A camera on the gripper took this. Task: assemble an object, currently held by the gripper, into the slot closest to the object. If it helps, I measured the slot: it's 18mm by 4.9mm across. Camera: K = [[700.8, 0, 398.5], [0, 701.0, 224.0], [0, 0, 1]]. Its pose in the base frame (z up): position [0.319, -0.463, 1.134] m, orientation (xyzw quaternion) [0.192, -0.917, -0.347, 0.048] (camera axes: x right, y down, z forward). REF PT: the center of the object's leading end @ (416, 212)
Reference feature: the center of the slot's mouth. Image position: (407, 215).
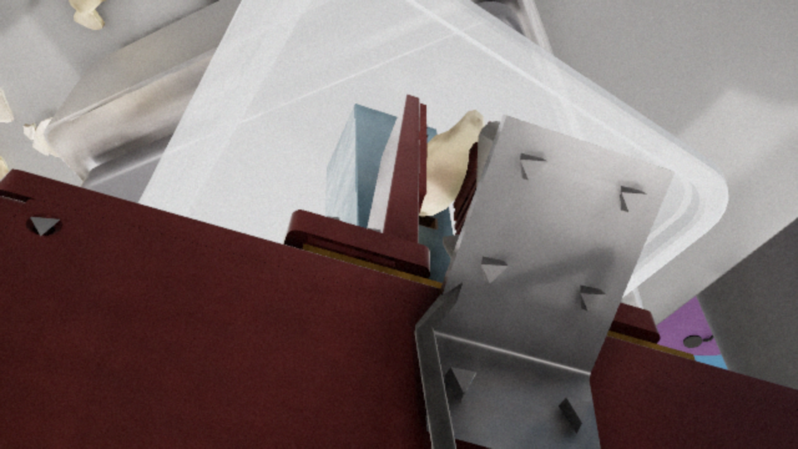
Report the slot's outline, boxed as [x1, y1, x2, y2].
[378, 202, 436, 229]

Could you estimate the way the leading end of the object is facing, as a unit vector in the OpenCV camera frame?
[-0.45, 0.74, 0.50]

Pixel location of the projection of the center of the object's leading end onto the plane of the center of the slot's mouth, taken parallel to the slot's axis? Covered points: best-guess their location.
(414, 216)

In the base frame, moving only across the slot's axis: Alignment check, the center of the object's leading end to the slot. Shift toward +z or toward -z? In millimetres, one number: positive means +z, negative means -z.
1.0

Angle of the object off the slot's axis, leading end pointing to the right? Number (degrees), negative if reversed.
-1

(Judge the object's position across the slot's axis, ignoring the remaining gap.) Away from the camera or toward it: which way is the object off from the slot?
away

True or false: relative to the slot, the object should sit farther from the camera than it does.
False

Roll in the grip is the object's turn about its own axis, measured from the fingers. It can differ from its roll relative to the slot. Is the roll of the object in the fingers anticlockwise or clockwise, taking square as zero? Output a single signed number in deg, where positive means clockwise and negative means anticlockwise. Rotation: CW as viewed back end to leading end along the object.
-2

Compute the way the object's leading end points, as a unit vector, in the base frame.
[0.06, 0.99, 0.13]

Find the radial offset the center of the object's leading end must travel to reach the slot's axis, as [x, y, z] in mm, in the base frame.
[2.1, 0.0, 1.0]

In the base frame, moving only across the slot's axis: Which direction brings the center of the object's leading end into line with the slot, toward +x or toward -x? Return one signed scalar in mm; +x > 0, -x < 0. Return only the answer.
2.1

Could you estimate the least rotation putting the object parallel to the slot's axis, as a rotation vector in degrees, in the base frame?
[-7, 0, 4]

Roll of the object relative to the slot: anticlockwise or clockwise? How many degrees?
clockwise, 5°

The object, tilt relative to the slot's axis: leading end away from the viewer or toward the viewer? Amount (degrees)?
toward, 8°

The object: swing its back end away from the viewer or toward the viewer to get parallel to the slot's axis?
toward
